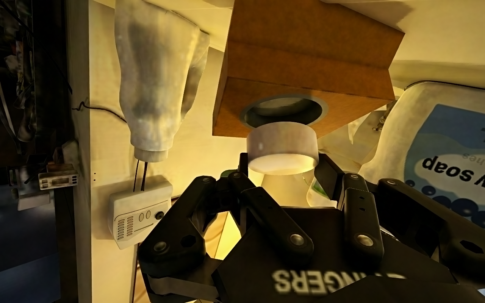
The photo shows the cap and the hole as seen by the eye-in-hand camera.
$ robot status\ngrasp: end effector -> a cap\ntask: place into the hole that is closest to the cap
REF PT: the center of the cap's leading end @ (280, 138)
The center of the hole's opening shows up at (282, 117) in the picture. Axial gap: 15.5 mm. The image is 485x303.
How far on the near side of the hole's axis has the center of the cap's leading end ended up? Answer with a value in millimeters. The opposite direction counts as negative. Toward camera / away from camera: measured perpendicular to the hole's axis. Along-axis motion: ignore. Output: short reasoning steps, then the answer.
Leading end at (280, 138), hole at (282, 117)
Gap along the axis ≈ 15.5 mm
Pushed straight in, it lands at (279, 122)
Its miss has a component of 5.3 px to the far side
Scale that way ≈ 0.44 px/mm
Offset = 5.3 / 0.44 = 12.0 mm
So: -12.0
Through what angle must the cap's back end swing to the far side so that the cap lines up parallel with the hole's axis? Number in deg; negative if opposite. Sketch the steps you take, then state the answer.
If it were straight, the cap would be seen about 72° from end-on
It's seen about 64° from end-on
Its back end leans 72 - 64 = 8° to the near side, so its leading end points to the far side
So: 8
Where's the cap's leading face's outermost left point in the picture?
(247, 141)
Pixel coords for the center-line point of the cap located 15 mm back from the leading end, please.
(280, 153)
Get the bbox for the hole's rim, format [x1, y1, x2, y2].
[244, 97, 322, 130]
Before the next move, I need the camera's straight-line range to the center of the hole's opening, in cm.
17.1 cm
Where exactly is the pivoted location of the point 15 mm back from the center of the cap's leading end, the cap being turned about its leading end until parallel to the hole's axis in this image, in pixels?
(281, 154)
